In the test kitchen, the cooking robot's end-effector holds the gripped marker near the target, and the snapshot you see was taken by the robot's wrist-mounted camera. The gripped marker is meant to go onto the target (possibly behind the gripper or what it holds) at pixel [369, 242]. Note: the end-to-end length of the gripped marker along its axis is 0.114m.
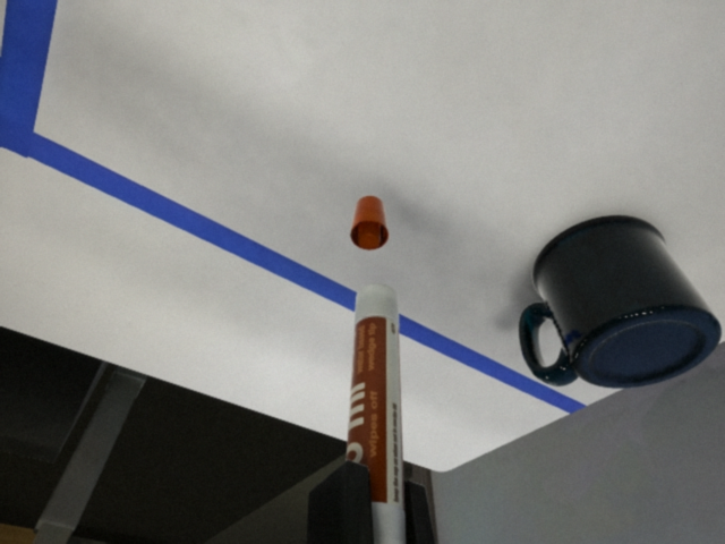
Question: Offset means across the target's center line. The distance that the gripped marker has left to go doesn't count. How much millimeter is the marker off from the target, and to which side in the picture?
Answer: 3.7 mm to the right

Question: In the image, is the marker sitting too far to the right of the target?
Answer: Yes

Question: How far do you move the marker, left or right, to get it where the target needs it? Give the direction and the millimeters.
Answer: 3.7 mm left

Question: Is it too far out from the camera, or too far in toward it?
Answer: Too far out from the camera, 2.1 mm.
